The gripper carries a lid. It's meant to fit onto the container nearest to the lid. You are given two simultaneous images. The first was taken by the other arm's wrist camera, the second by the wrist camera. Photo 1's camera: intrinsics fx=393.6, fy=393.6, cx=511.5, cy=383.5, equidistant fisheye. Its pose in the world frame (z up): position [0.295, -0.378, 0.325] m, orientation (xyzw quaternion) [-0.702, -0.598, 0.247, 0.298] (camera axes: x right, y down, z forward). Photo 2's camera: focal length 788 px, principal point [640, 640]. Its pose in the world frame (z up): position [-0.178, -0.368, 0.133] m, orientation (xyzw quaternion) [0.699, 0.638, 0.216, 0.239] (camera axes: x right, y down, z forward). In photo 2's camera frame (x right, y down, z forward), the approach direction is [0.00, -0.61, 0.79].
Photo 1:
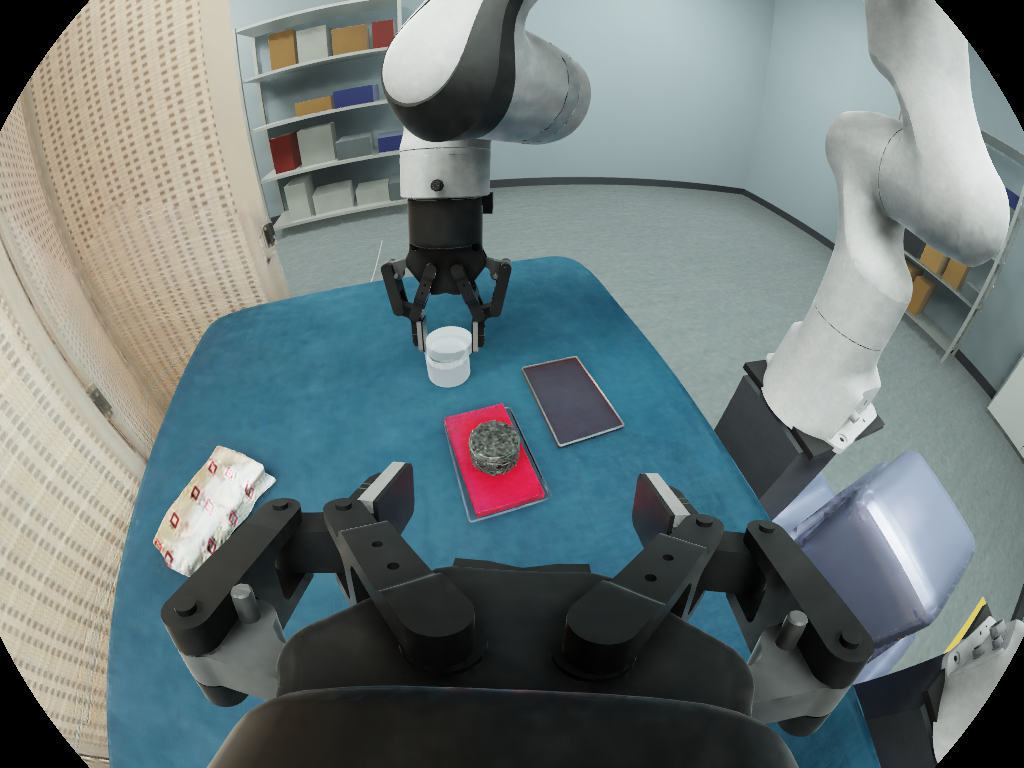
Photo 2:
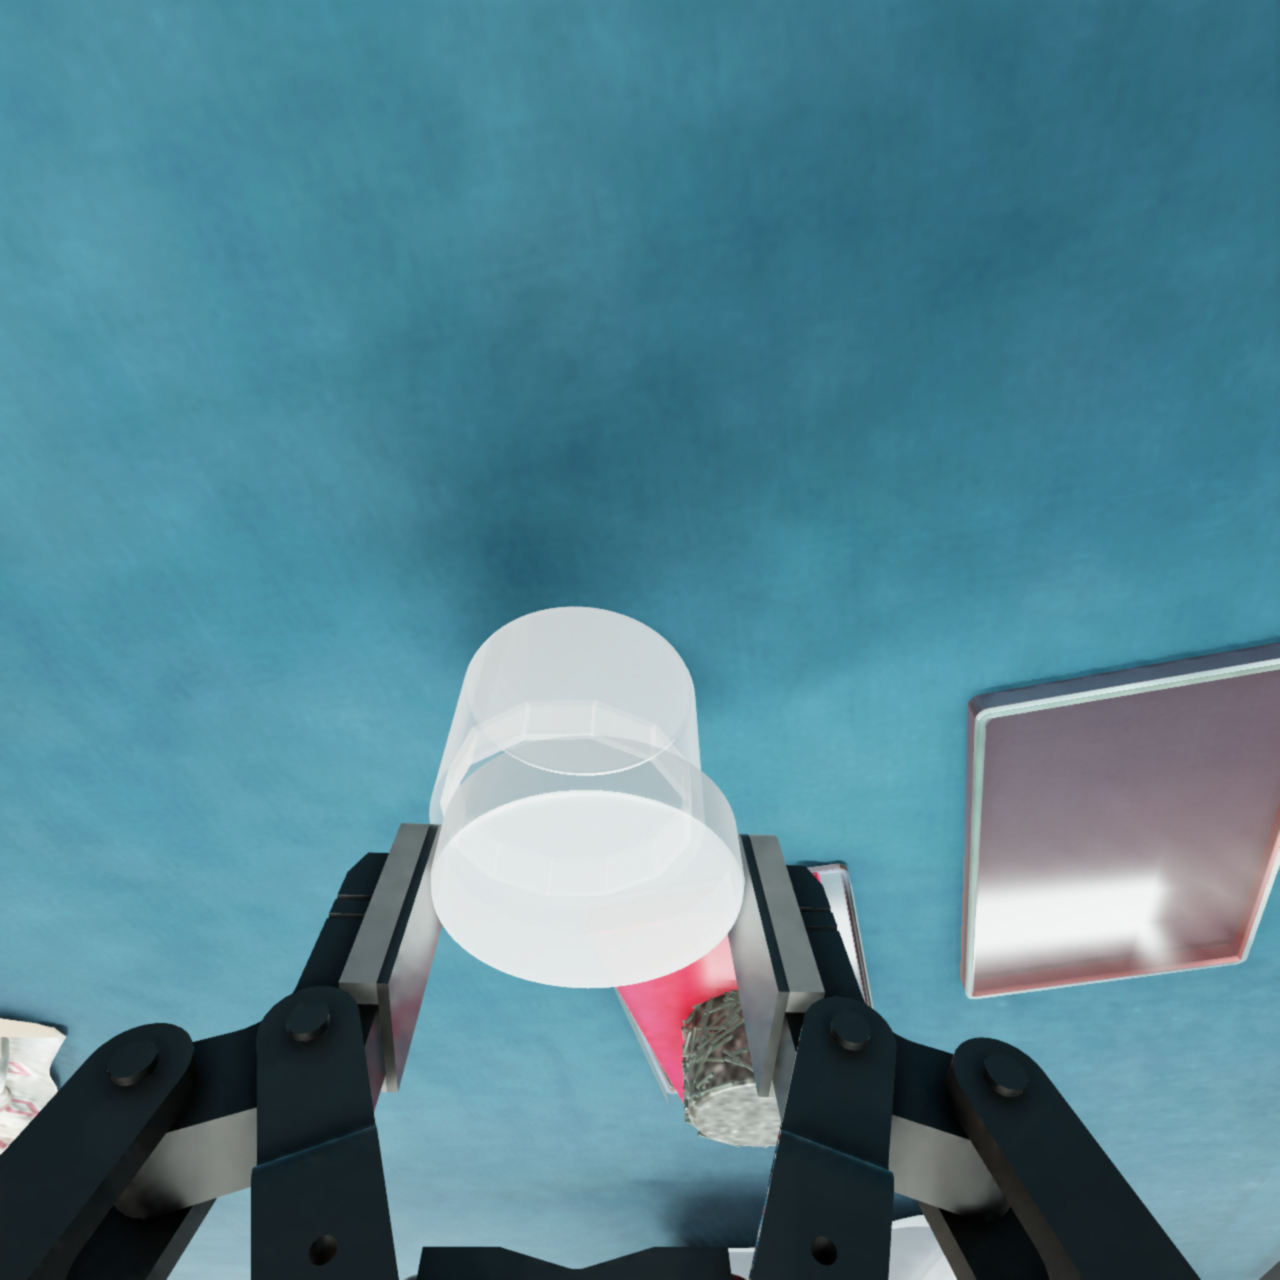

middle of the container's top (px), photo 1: [446, 350]
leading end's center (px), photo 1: [449, 347]
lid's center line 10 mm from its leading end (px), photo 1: [449, 340]
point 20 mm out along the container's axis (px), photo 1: [444, 337]
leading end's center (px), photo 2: [590, 845]
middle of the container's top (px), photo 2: [568, 823]
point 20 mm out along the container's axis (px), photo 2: [560, 917]
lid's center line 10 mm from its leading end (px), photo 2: [588, 890]
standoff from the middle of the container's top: 4.8 mm
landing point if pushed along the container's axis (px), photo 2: [591, 824]
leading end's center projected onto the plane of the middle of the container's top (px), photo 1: [450, 350]
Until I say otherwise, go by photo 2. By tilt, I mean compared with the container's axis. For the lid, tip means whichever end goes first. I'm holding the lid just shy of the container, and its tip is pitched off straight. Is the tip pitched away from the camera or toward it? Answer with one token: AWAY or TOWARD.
AWAY
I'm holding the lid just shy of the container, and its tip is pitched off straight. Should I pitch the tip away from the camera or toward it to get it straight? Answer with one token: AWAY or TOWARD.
TOWARD
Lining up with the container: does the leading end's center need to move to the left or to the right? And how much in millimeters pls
4.3 mm left
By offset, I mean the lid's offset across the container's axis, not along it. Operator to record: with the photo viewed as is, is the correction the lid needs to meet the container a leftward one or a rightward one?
Leftward
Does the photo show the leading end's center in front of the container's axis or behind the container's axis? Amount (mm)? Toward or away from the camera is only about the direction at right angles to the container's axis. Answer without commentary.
0.1 mm behind
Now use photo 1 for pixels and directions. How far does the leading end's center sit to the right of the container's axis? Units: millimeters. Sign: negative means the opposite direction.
4.2
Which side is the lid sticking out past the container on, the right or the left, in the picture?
right
